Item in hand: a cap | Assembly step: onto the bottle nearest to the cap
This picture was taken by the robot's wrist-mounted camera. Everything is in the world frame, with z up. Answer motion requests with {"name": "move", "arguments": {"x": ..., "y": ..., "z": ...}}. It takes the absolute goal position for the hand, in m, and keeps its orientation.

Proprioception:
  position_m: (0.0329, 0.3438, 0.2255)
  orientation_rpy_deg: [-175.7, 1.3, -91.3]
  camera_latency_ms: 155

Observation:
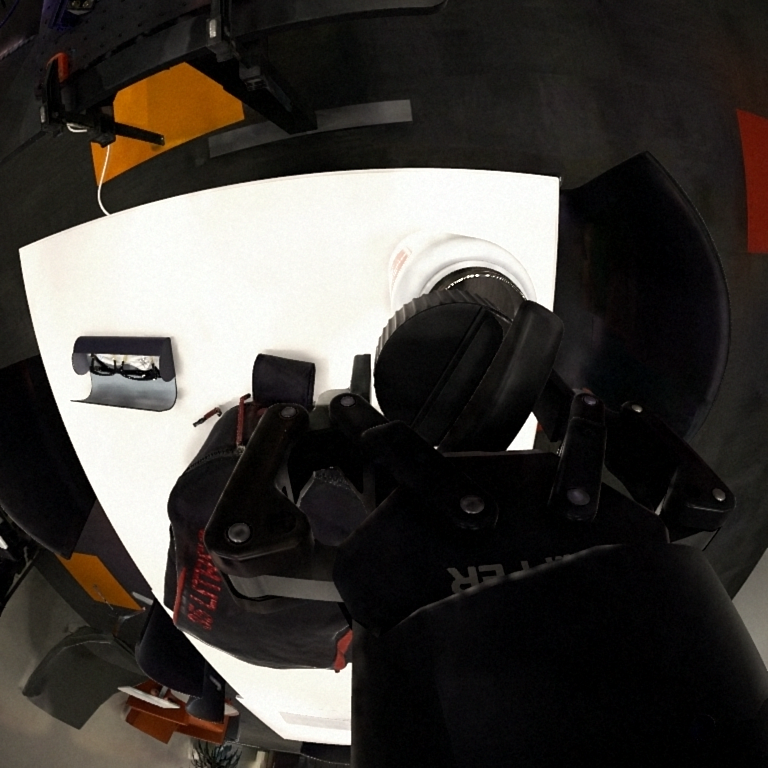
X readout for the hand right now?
0.0329

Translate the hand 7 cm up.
{"name": "move", "arguments": {"x": 0.0329, "y": 0.3438, "z": 0.2955}}
